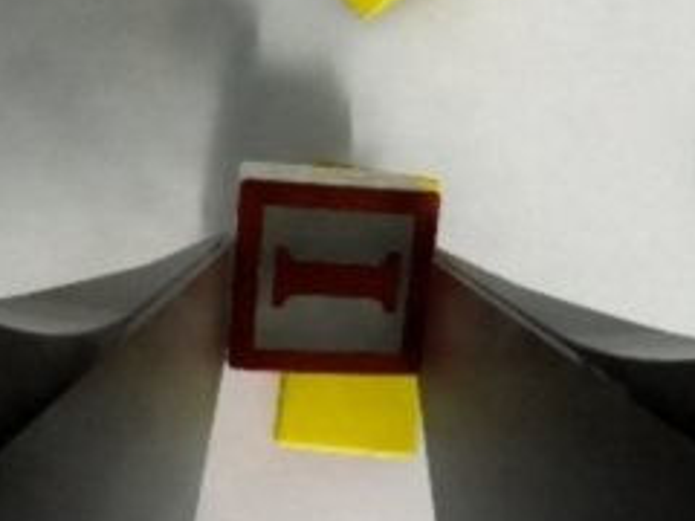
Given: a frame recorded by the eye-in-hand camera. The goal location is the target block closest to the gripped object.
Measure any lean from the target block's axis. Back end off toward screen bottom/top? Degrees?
Toward screen bottom, 23°
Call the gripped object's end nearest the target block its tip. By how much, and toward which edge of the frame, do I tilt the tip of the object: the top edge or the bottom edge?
23° toward the bottom edge
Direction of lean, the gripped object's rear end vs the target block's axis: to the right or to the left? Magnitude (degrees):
0 degrees
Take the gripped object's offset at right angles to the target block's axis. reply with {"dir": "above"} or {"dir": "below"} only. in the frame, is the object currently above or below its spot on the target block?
{"dir": "above"}
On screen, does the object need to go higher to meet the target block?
No
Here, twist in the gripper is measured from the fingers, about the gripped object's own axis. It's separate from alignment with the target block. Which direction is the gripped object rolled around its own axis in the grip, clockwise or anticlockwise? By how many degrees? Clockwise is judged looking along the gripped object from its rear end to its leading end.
1 degree clockwise
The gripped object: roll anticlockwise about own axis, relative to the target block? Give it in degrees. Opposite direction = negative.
+5
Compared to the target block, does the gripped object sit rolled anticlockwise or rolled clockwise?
Anticlockwise
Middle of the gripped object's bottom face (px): [313, 244]
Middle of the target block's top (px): [362, 307]
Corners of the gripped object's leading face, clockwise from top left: [239, 159], [399, 172], [384, 321], [229, 313]
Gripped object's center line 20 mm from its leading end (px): [325, 270]
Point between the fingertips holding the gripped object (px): [322, 259]
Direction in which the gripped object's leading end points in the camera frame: [-0.16, 0.00, 0.99]
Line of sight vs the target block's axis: 12 degrees
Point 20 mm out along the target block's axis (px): [383, 296]
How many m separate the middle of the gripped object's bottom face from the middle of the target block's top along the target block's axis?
Hard to tell from nearly end-on: roughly 0.0090 to 0.0240 m. A side view would help.
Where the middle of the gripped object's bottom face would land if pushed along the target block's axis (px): [307, 253]
